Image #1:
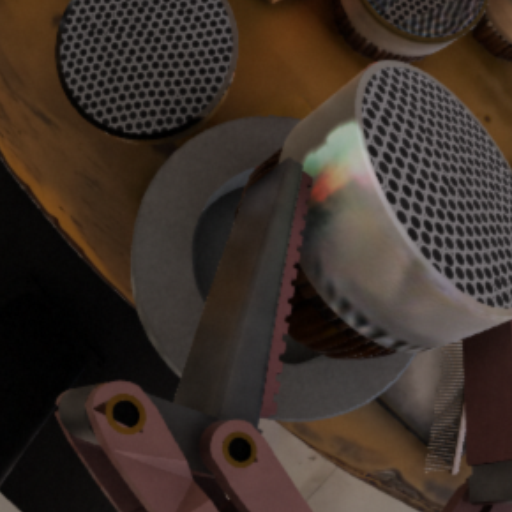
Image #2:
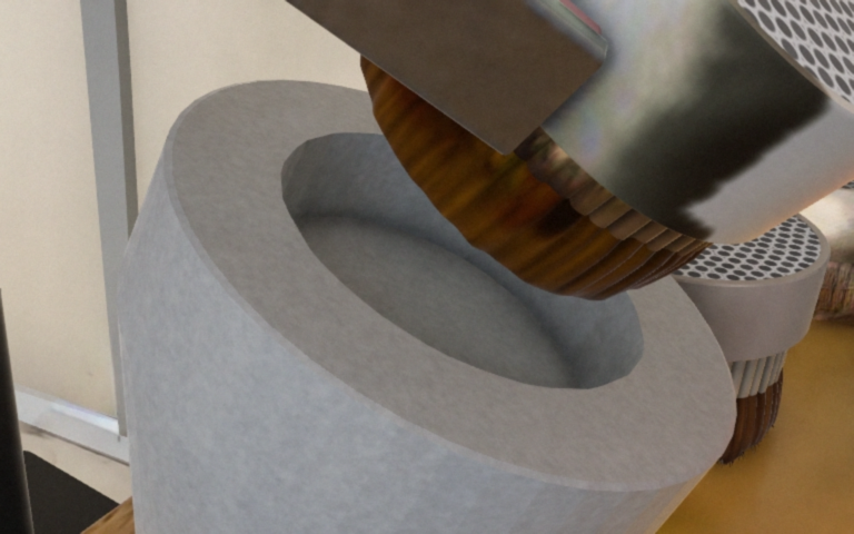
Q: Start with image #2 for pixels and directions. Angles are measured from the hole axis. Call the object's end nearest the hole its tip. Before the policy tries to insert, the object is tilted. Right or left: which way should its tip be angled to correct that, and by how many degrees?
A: Right, 17 degrees
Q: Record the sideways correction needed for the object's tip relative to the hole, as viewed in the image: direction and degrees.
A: Right, 17°
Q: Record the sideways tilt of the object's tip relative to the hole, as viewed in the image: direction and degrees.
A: Left, 17°
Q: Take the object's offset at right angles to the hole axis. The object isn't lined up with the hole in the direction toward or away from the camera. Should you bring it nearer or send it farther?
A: Farther
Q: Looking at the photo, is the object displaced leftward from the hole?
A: Yes
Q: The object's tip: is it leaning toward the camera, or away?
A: away
